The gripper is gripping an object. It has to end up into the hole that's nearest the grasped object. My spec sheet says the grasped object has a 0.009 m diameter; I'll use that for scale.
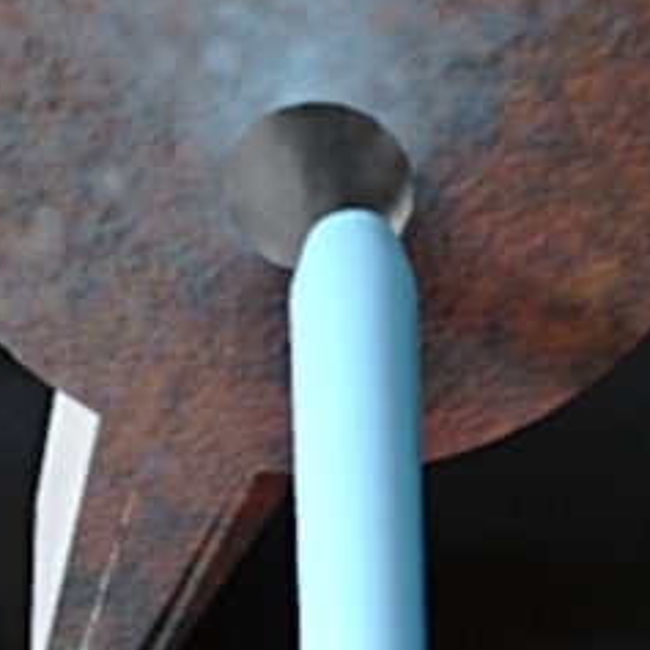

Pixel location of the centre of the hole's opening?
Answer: (318, 192)
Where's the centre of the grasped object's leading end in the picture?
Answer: (352, 250)
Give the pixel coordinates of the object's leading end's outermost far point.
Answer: (352, 290)
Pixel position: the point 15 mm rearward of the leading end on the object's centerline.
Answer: (358, 443)
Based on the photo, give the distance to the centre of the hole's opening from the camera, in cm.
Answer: 11.7 cm
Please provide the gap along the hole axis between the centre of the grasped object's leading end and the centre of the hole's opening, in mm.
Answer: 2
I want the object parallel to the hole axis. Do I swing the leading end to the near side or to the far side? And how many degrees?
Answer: 4° to the far side
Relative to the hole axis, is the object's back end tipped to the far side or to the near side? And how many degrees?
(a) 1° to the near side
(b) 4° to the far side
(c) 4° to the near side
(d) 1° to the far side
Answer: b
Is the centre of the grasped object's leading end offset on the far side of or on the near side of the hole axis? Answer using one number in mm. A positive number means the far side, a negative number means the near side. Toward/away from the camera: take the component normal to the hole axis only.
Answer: 3
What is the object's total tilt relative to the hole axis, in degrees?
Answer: 4
